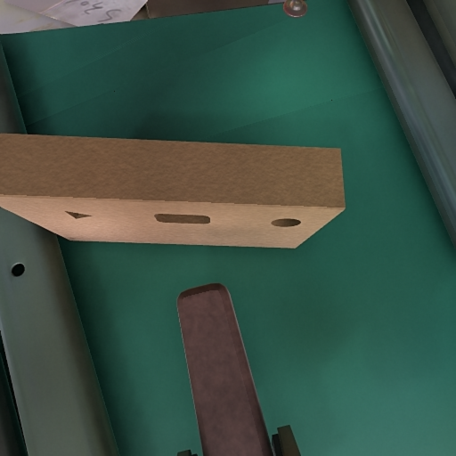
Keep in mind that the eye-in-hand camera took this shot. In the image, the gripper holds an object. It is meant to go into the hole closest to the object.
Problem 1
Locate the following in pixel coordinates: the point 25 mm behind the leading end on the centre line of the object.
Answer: [216, 360]

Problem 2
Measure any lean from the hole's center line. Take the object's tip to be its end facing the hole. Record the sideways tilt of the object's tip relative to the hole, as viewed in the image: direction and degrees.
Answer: Left, 15.3°

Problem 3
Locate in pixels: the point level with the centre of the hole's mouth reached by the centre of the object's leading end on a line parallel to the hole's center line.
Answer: [203, 223]

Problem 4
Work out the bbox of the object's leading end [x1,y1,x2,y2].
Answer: [176, 280, 223, 291]

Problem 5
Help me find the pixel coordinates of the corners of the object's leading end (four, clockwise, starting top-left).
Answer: [176, 291], [220, 280], [223, 281], [182, 291]

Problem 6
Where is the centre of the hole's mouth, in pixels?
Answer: [182, 219]

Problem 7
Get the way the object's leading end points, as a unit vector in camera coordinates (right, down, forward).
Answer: [-0.24, -0.94, 0.23]

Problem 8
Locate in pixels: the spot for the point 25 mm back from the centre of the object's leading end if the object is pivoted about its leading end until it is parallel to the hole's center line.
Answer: [196, 363]

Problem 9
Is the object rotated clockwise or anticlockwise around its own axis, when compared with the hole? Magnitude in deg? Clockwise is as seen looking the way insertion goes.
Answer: 7.4° anticlockwise

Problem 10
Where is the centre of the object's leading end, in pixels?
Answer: [200, 286]

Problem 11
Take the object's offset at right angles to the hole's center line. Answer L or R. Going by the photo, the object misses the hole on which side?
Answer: R

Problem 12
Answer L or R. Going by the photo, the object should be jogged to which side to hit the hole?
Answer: L

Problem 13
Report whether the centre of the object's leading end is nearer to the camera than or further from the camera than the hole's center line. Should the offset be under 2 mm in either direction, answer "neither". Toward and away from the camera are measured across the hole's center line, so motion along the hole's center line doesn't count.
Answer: Further

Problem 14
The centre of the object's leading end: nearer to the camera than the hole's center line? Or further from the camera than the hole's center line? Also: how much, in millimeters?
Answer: 4.2 mm further
